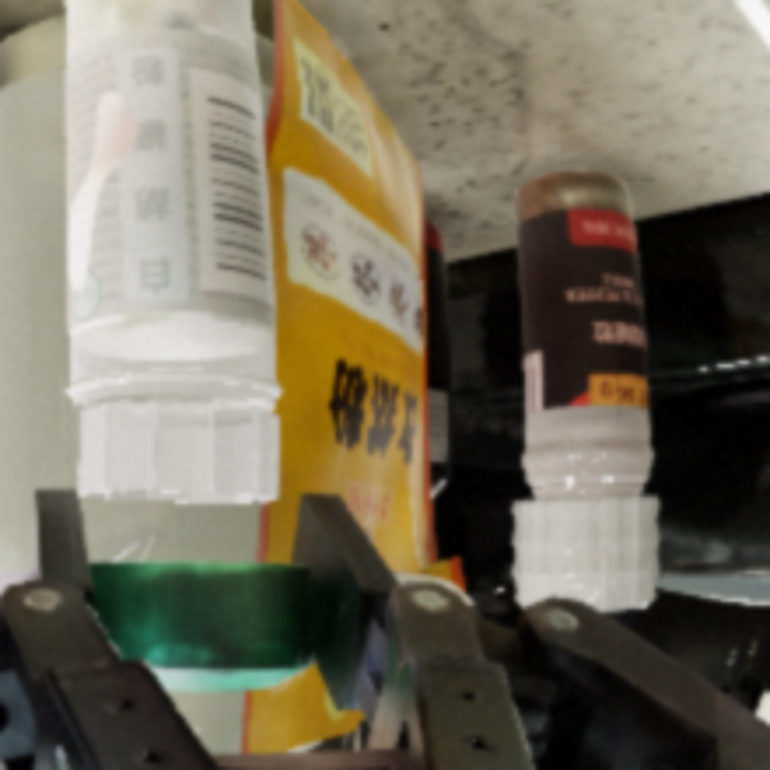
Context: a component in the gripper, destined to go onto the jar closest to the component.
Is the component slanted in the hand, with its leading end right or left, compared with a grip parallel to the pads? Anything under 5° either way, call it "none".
none
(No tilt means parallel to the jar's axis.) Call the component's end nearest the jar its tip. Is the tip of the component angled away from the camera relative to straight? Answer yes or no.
yes
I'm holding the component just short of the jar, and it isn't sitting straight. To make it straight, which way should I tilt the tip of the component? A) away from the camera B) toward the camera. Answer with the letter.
B
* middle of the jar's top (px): (176, 498)
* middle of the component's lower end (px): (190, 566)
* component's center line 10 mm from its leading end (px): (189, 626)
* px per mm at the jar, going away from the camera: 0.3
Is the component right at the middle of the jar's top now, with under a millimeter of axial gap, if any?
no
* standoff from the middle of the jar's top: 0.012 m
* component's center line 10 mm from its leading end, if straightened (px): (189, 626)
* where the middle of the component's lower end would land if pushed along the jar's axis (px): (192, 495)
